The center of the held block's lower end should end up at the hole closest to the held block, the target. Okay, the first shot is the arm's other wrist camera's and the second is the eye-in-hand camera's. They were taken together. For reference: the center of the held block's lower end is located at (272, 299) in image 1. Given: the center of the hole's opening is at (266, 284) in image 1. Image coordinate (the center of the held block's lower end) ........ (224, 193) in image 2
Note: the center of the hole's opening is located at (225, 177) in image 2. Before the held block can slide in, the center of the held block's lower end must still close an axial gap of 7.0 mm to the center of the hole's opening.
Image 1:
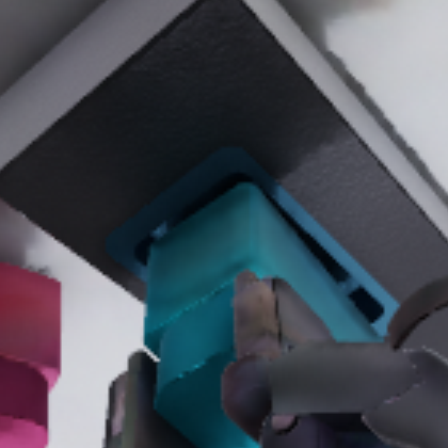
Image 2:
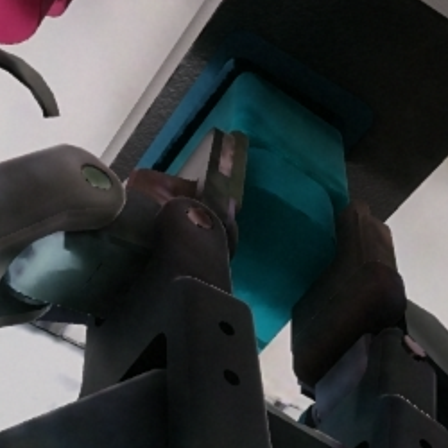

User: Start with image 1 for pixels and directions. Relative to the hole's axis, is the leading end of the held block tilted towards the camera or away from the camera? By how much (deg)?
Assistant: 8.6° away
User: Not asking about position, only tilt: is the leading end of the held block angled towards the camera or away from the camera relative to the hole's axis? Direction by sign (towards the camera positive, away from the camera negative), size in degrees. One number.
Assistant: -8.6
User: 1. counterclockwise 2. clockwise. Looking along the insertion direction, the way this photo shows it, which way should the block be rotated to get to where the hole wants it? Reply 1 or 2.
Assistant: 1
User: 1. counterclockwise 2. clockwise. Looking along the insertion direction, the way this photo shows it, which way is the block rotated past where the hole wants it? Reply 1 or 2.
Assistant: 2
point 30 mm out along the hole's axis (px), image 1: (287, 366)
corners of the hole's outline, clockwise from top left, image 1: (126, 252), (239, 165), (389, 312), (288, 377)
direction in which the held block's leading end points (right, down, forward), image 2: [0.03, -0.43, 0.90]
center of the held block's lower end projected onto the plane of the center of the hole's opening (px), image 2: (228, 178)
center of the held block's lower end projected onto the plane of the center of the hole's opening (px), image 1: (268, 282)
